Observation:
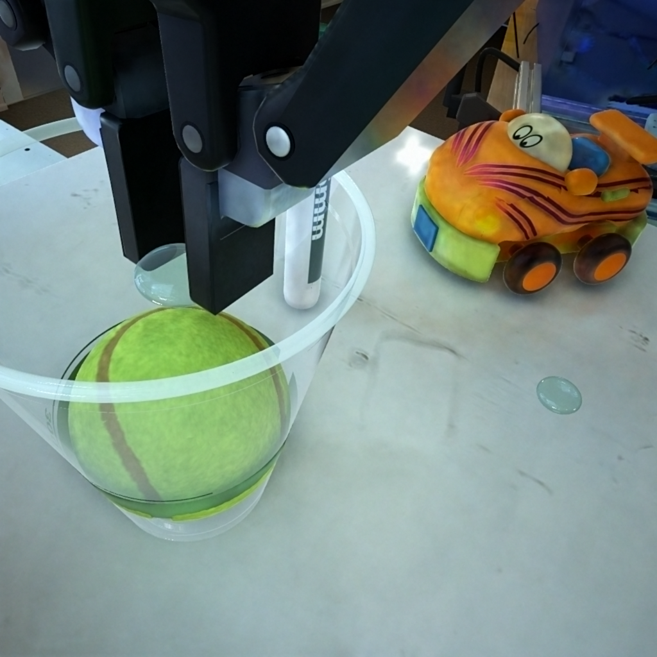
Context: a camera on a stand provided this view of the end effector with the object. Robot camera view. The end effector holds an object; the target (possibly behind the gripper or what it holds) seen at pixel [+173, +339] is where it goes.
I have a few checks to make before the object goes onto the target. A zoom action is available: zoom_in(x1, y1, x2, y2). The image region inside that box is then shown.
zoom_in(110, 220, 270, 380)
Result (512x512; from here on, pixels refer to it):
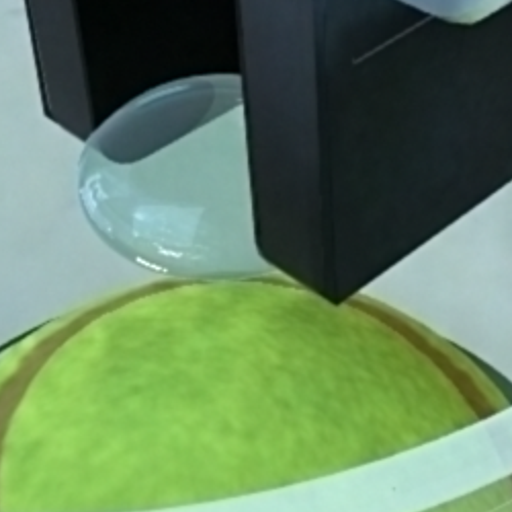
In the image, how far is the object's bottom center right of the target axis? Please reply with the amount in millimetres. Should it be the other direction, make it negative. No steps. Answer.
4
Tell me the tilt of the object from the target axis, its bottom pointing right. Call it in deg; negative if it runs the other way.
-1.1
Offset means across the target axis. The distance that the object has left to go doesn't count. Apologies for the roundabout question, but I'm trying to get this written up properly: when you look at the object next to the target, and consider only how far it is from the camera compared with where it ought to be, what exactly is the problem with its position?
It's too far from the camera
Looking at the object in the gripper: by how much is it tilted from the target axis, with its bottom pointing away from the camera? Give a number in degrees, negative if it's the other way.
-1.1
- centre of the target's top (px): (202, 381)
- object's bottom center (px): (225, 205)
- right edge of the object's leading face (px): (357, 191)
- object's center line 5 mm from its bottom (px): (219, 153)
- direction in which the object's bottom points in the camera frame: [-0.11, 0.70, 0.70]
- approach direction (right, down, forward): [-0.09, 0.69, 0.72]
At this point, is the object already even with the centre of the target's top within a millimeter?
no
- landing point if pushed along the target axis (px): (247, 364)
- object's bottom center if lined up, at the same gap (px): (176, 221)
